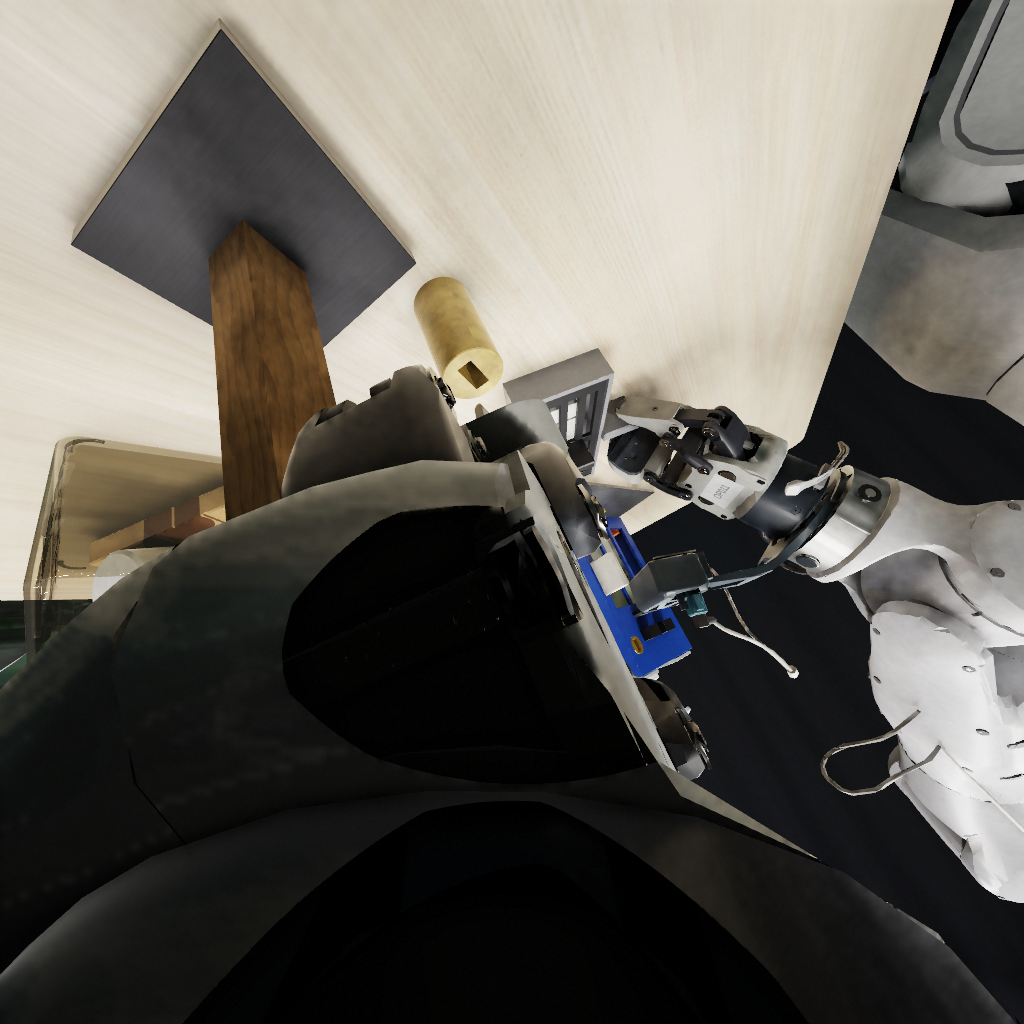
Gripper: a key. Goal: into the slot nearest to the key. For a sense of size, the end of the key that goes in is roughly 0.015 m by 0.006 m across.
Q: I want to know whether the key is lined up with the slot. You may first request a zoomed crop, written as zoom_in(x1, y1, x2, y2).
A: zoom_in(420, 340, 520, 440)
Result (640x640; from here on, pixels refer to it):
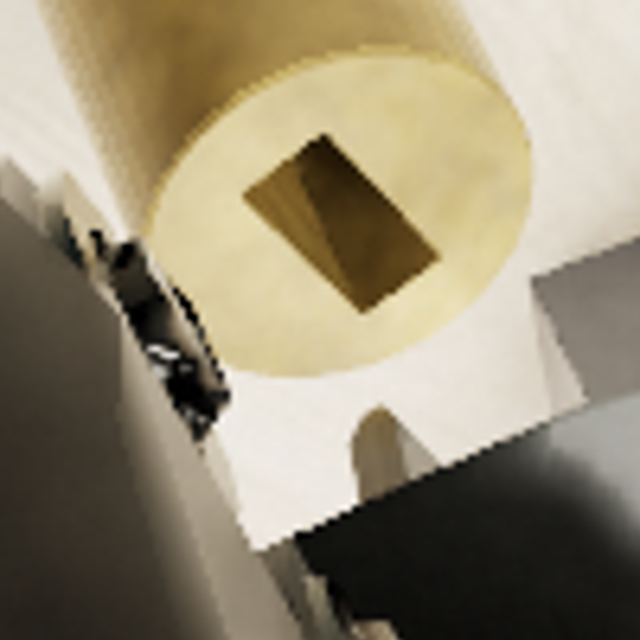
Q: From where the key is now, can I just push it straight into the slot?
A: No. Tilt the key's tail end 9° right and 5° farther from the camera, pivoting on its leading end. Shift the key 2.1 mm right and 3.6 mm closer to the camera. Then push it straight in.
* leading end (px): (409, 445)
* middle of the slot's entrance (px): (344, 227)
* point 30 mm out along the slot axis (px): (487, 544)
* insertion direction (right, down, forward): [-0.36, -0.85, 0.40]
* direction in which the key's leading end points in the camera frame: [-0.20, -0.86, 0.47]
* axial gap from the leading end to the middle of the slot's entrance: 17.0 mm
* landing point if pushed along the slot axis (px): (333, 273)
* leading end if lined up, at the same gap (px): (422, 401)
